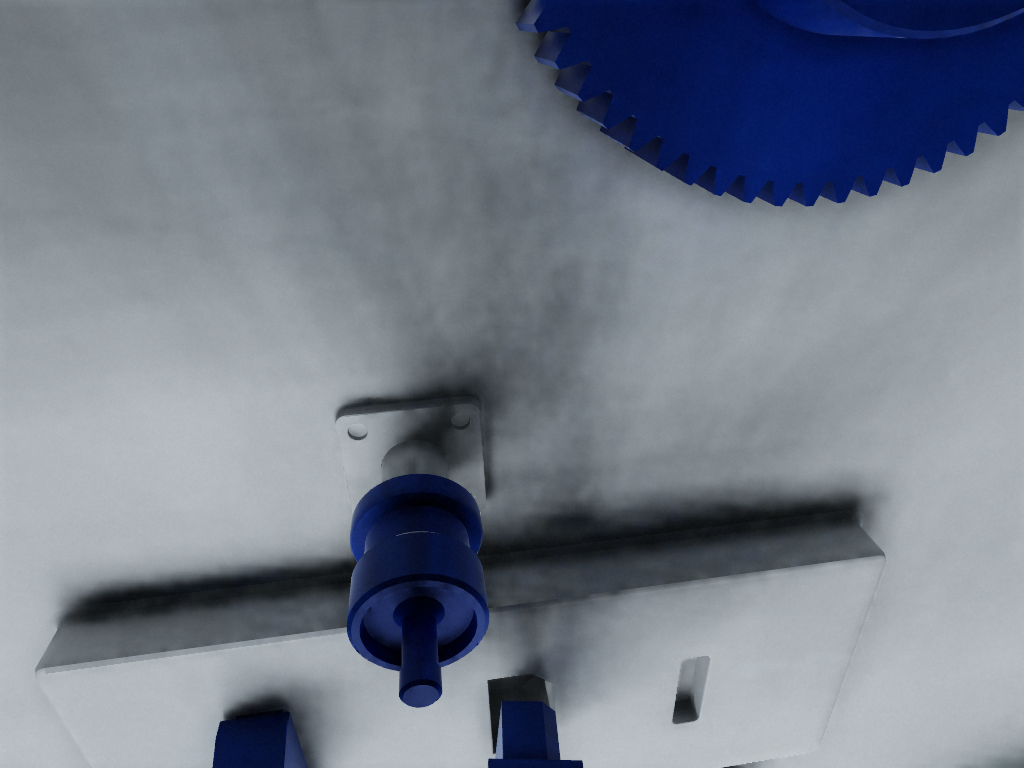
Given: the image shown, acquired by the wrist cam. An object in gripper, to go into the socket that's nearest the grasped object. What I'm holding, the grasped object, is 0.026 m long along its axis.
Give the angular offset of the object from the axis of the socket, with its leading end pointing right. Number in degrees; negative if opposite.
6
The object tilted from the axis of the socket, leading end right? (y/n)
yes
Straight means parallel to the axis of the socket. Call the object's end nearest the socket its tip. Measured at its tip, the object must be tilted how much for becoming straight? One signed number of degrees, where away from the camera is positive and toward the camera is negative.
-5°
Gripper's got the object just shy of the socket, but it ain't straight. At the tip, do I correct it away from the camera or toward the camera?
Toward
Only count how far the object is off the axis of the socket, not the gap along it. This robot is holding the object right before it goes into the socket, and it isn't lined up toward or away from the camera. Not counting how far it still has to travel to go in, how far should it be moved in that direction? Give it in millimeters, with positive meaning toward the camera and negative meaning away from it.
+1 mm
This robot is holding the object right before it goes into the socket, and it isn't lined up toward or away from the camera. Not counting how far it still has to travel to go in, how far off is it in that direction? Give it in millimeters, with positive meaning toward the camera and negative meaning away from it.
-1 mm
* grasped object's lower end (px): (524, 739)
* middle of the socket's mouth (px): (520, 713)
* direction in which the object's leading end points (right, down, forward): [-0.03, -0.43, 0.90]
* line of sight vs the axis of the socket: 57 degrees
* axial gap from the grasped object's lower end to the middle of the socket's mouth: 4 mm
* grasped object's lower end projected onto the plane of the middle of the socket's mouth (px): (520, 716)
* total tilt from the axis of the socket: 7 degrees
